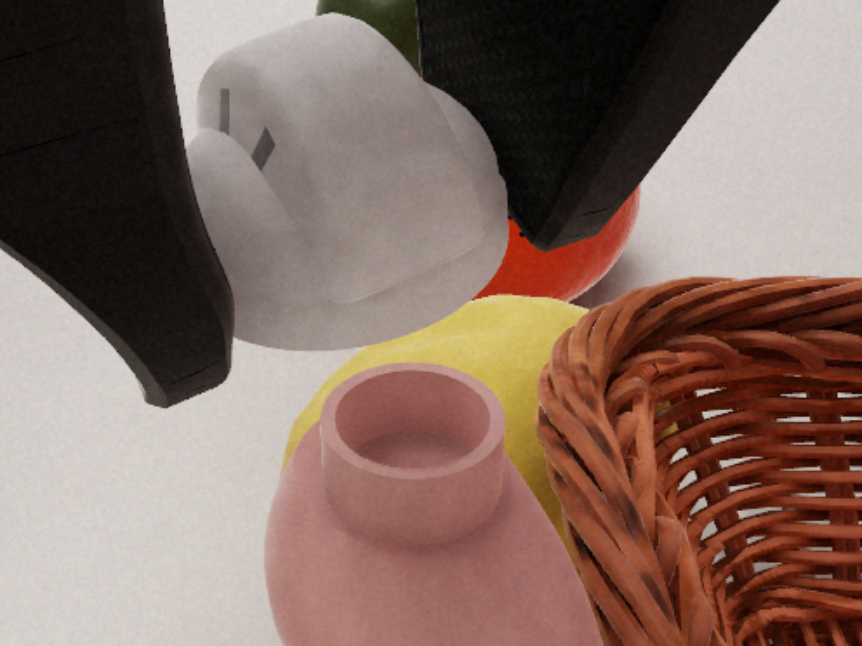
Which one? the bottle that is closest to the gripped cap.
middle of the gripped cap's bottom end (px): (341, 250)
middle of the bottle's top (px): (411, 417)
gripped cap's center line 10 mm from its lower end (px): (325, 149)
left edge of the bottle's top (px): (318, 418)
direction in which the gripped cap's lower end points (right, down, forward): [0.16, 0.74, 0.65]
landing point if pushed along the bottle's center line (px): (350, 471)
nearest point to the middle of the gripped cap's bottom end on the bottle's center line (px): (411, 200)
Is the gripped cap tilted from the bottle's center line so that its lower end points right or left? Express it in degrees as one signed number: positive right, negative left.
5.3
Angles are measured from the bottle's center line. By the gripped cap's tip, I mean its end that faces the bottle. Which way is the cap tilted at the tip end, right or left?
Right
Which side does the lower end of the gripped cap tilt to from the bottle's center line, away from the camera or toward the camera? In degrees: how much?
away, 4.2°
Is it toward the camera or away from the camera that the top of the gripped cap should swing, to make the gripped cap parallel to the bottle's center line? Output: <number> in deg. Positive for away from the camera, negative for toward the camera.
4.2
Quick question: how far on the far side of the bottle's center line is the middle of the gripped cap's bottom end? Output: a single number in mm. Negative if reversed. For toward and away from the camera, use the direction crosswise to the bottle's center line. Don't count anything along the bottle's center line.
-8.3
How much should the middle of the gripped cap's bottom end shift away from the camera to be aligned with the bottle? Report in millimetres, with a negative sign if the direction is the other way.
8.3
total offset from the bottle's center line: 10.4 mm
